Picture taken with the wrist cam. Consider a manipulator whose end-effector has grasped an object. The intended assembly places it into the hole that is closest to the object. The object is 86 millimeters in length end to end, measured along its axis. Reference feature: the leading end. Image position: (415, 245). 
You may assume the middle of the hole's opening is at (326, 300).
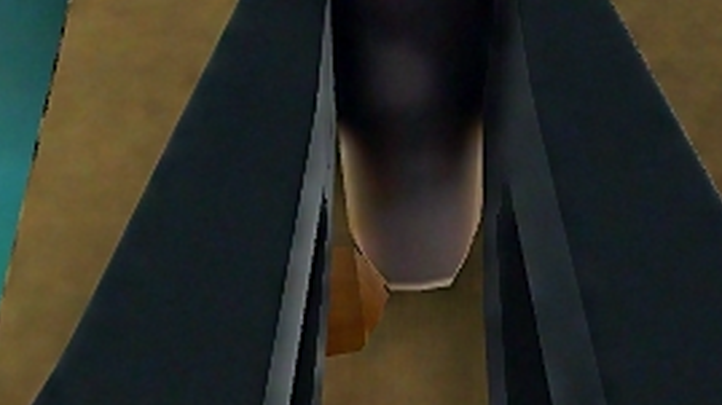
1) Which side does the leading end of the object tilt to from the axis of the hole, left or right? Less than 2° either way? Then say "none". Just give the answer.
none
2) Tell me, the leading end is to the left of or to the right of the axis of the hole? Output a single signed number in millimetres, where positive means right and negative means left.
8.0
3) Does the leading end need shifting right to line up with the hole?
No
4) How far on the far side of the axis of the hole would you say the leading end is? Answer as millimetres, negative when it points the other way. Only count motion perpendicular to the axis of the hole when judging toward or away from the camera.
-1.2
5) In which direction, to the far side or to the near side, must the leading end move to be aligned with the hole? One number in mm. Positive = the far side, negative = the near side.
1.2
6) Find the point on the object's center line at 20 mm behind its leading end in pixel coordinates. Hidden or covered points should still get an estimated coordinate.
(413, 112)
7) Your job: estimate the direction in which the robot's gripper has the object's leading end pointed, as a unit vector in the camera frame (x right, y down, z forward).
[0.01, 0.65, 0.76]
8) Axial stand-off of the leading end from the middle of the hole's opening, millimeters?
11.0 mm
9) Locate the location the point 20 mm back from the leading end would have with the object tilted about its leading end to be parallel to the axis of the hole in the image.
(411, 111)
